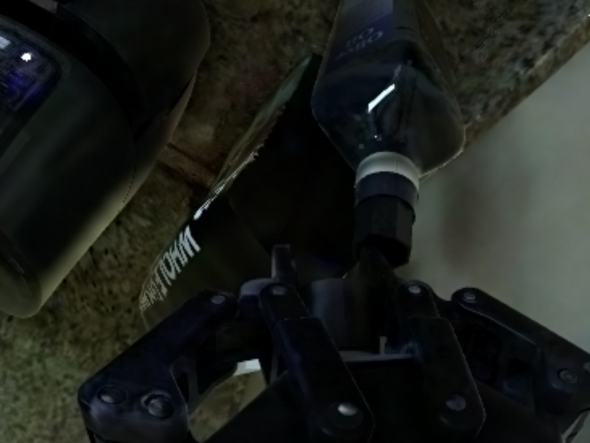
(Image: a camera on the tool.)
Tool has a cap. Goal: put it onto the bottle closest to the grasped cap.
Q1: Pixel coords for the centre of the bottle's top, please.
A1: (381, 253)
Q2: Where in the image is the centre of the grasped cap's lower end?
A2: (332, 296)
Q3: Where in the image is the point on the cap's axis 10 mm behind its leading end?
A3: (334, 321)
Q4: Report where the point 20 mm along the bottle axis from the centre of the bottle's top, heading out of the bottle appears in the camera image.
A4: (377, 293)
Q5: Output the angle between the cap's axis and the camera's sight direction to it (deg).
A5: 66.2 deg
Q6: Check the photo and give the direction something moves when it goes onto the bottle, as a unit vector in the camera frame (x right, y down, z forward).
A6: [0.28, -0.73, 0.62]
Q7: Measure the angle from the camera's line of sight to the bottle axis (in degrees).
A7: 52.9 deg
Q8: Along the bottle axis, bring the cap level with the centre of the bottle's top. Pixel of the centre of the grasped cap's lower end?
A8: (342, 240)
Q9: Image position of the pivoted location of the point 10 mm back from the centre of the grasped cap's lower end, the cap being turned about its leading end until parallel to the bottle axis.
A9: (328, 319)
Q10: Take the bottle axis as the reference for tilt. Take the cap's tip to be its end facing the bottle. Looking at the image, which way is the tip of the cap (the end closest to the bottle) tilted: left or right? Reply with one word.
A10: left
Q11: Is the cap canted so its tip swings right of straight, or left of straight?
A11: Left
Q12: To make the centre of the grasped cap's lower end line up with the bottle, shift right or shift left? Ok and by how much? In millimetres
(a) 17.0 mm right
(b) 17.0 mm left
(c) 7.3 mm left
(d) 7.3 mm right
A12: a
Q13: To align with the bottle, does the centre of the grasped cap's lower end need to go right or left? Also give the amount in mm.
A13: Right, 17.0 mm
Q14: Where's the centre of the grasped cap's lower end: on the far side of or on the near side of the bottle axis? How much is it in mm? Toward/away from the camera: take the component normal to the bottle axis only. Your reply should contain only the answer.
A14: Near side, 5.2 mm
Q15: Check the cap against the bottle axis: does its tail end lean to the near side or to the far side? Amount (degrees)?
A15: Far side, 6.6 deg
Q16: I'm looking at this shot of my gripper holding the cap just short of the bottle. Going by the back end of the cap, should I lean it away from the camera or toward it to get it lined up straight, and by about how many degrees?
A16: Toward the camera, 6.6°
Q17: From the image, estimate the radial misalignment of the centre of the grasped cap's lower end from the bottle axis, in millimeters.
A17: 17.8 mm
